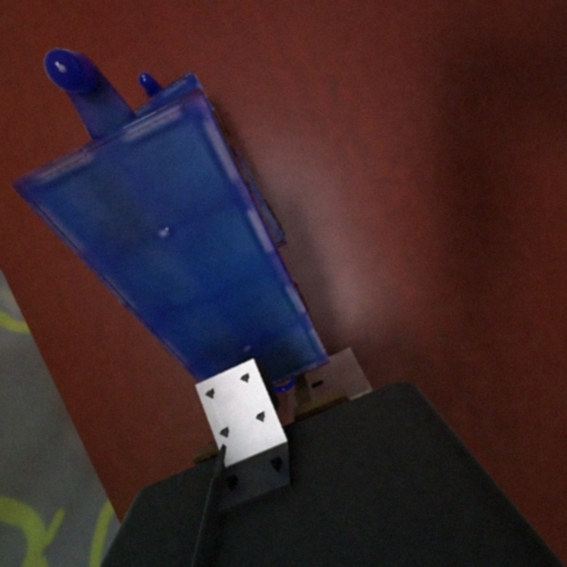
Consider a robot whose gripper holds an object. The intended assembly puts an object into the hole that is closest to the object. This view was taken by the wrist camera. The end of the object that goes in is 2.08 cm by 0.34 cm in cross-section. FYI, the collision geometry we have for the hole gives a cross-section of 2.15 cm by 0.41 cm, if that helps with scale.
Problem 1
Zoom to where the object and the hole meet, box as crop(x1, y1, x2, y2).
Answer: crop(200, 270, 390, 460)
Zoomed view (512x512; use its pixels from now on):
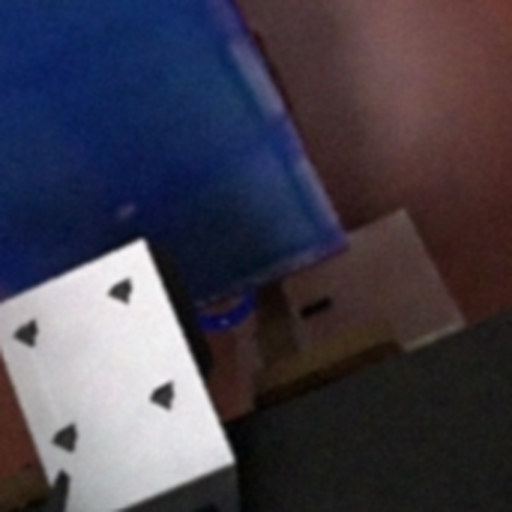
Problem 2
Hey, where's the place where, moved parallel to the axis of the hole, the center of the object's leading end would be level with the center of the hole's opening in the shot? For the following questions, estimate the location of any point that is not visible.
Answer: (262, 370)
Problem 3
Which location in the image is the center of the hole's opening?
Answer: (293, 318)
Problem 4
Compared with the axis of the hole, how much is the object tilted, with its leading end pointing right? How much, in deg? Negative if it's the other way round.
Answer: 0
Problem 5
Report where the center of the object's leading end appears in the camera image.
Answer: (231, 324)
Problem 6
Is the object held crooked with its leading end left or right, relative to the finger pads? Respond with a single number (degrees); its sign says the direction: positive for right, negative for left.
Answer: -2
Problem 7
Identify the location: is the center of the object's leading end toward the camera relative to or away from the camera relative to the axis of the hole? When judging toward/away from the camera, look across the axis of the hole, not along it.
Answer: Toward
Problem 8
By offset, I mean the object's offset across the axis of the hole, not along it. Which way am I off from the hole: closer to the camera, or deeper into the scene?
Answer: Closer to the camera.
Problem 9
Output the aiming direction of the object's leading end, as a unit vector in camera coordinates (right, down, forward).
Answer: [0.37, 0.75, 0.55]
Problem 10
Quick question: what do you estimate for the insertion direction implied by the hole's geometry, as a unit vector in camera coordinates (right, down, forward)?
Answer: [0.47, 0.82, 0.32]
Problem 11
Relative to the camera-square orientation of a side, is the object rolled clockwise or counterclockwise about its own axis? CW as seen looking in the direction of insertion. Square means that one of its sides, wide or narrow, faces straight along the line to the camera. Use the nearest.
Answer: Clockwise
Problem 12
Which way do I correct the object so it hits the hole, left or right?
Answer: right
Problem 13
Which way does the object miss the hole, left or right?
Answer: left
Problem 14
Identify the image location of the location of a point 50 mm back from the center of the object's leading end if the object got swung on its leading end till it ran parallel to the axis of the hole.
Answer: (132, 174)
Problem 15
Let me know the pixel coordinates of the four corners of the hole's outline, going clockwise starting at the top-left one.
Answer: (258, 328), (327, 297), (329, 307), (259, 338)
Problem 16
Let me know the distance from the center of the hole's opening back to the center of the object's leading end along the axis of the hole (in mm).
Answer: 17 mm
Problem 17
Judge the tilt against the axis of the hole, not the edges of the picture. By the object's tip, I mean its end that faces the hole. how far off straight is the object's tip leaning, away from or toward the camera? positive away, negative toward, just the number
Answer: +15°
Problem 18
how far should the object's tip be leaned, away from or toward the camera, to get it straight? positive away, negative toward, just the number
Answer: -15°
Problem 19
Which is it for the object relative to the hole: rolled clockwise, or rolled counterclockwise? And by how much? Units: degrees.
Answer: Counterclockwise, 1°
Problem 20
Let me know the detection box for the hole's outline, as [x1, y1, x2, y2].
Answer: [258, 297, 329, 338]
